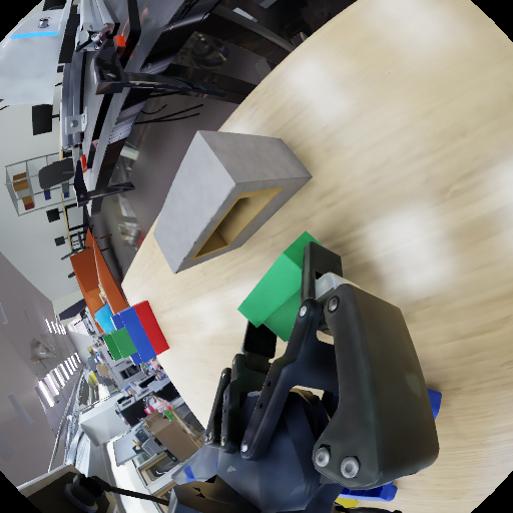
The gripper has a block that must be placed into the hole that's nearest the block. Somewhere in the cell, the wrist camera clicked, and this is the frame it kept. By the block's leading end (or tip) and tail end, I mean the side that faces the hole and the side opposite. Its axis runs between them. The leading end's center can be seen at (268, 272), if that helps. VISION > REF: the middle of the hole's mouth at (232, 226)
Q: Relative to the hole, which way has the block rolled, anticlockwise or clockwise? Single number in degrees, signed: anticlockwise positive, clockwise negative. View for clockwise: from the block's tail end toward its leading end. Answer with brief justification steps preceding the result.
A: Across its leading end, its midline runs from (249, 296) to (295, 240)
Matched to the hole, that would run from (249, 297) to (295, 240)
So it's rolled about 0°
Final answer: 0

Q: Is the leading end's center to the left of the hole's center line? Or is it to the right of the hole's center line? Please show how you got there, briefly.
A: Leading end at (268, 272), hole at (232, 226)
Gap along the axis ≈ 37.0 mm
Pushed straight in, it lands at (237, 224)
Its miss has a component of 5.6 px to the right
Scale that way ≈ 1.55 px/mm
Offset = 5.6 / 1.55 = 3.6 mm
Final answer: right

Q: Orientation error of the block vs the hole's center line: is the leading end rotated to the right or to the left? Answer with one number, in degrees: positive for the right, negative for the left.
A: -15
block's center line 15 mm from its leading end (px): (286, 289)
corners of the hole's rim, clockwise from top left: (239, 198), (277, 192), (228, 244), (194, 257)
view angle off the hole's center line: 73°
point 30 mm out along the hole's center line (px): (257, 266)
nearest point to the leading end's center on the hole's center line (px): (263, 276)
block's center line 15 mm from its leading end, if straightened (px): (281, 293)
